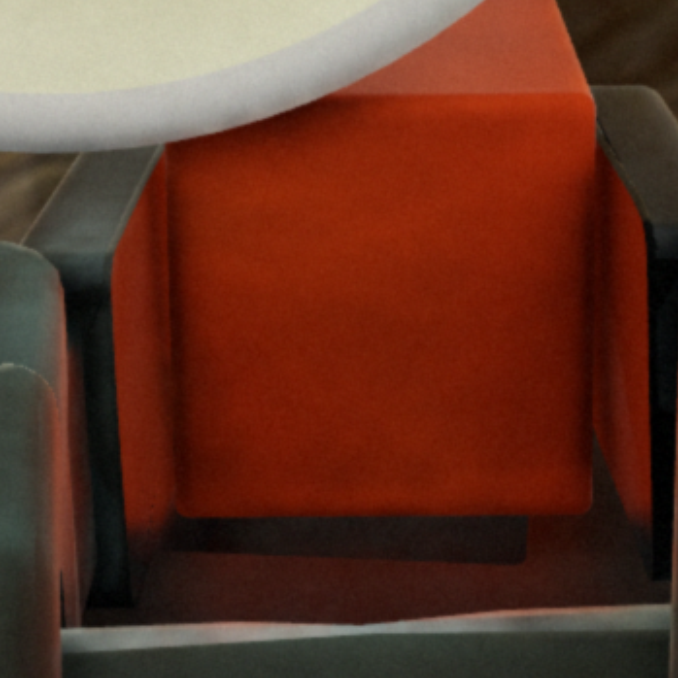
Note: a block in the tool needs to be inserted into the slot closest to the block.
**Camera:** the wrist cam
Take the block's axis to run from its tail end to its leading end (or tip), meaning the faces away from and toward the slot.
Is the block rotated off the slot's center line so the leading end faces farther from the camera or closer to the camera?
Farther
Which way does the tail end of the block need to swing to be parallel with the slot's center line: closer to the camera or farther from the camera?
Farther
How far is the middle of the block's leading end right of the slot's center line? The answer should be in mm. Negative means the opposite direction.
2.6
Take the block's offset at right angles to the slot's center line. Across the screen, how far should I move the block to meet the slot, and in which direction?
2.6 mm to the left
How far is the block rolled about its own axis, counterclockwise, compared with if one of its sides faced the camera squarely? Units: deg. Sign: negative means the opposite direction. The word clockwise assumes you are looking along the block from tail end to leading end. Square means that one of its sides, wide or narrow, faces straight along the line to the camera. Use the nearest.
-1
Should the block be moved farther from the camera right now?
Yes
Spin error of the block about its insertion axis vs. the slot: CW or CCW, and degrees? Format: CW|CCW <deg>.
CCW 5
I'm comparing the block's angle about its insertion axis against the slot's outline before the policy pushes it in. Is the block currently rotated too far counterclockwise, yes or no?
Yes.
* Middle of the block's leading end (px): (387,343)
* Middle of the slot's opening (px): (357,396)
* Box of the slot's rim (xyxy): [89, 286, 540, 565]
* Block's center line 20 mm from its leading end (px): (385,113)
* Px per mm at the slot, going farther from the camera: 4.3
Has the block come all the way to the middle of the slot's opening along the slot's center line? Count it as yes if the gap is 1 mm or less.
No
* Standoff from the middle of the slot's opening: 5.4 mm
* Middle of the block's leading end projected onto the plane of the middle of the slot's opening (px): (388,405)
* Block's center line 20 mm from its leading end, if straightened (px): (387,108)
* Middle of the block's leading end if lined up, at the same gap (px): (357,335)
